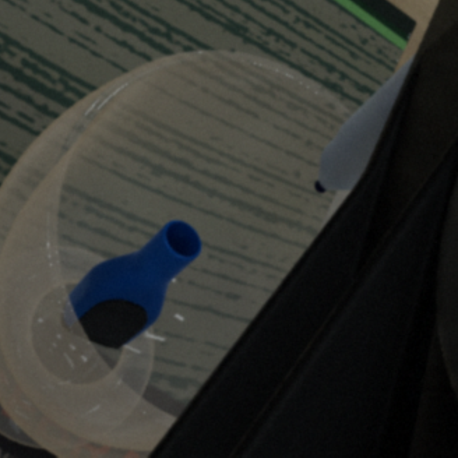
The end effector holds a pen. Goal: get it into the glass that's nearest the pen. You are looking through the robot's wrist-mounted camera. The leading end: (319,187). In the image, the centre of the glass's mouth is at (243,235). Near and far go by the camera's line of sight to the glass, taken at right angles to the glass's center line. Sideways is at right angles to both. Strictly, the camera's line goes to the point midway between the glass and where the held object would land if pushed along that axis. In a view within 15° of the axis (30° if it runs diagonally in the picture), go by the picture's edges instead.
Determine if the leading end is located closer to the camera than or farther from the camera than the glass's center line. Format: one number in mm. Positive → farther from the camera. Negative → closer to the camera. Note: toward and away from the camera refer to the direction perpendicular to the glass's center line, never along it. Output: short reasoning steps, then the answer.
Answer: Leading end at (319,187), glass at (243,235)
Gap along the axis ≈ 30.4 mm
Pushed straight in, it lands at (247,230)
Its miss has a component of 6.3 px farther from the camera
Scale that way ≈ 4.49 px/mm
Offset = 6.3 / 4.49 = 1.4 mm
Answer: 1.4
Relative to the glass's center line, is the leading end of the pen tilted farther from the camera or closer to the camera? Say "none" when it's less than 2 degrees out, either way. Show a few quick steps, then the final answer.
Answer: If it were straight, the pen would be seen about 33° from end-on
It's seen about 26° from end-on
Its rear end leans 33 - 26 = 7° closer to the camera, so its leading end points farther from the camera
Answer: Farther
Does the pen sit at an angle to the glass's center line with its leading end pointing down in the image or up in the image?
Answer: Down
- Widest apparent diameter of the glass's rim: 381 px
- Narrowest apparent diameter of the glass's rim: 335 px
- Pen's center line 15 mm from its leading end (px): (349,160)
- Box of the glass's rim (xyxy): [58, 60, 403, 433]
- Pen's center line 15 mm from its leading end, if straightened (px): (361,162)
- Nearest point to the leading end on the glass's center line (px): (315,193)
